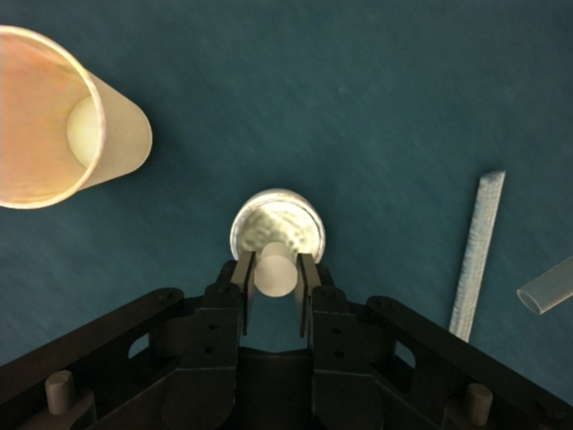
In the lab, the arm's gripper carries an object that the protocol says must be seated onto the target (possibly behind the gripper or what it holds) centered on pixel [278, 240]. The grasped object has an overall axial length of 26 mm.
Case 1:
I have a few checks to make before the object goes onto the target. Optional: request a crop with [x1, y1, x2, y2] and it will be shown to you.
[190, 120, 350, 280]
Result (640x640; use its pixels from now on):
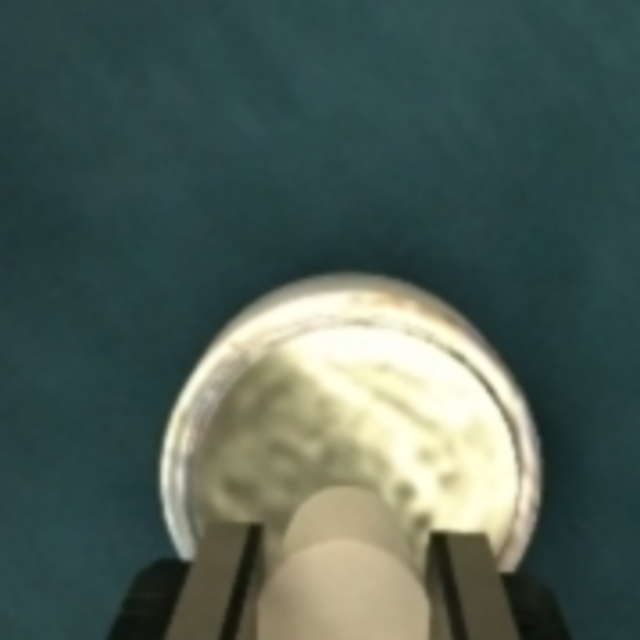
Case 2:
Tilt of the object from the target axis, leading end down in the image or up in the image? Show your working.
Leading end at (345, 537)
20 mm back along its center line: (344, 603)
If it were straight, that would be at (347, 584)
The difference has a component of 19.6 px down in the image
At about 8.03 px/mm, that's 19.6 / 8.03 = 2.4 mm
Its back end leans asin(2.4 / 20) = 7° that way, so its leading end points up in the image
So: up
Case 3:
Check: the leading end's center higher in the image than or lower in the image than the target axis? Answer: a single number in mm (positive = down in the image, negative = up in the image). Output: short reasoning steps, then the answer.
Leading end at (345, 537), target at (352, 481)
Gap along the axis ≈ 32.0 mm
Pushed straight on, it lands at (343, 479)
Its miss has a component of 1.2 px up in the image
Scale that way ≈ 6.16 px/mm
Offset = 1.2 / 6.16 = 0.2 mm
So: -0.2
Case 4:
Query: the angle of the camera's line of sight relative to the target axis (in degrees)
14°
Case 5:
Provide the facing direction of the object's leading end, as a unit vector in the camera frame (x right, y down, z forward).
[-0.02, -0.28, 0.96]
